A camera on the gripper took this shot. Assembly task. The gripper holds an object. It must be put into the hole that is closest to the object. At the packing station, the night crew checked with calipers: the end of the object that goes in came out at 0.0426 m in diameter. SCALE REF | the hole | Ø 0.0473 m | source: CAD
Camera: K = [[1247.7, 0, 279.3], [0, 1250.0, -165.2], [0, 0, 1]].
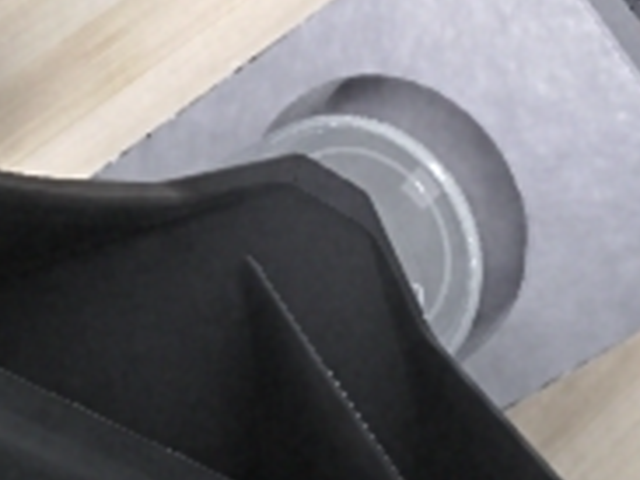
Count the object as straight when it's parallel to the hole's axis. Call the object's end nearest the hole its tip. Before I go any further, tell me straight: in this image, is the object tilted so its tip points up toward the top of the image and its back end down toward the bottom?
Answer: Yes
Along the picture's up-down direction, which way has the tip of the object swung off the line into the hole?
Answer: Upward
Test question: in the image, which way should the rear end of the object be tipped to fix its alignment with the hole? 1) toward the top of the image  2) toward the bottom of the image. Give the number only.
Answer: 1
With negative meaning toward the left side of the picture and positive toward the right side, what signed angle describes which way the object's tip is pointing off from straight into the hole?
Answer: +4°
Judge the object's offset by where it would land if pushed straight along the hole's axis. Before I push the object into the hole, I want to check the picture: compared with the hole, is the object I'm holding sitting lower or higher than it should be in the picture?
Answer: lower
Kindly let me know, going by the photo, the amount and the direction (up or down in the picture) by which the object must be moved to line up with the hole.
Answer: Up, 2.5 mm
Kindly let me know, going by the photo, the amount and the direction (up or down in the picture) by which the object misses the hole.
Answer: Down, 2.5 mm
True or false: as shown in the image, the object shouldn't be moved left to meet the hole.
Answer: True
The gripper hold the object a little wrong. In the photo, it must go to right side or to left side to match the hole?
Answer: Right side
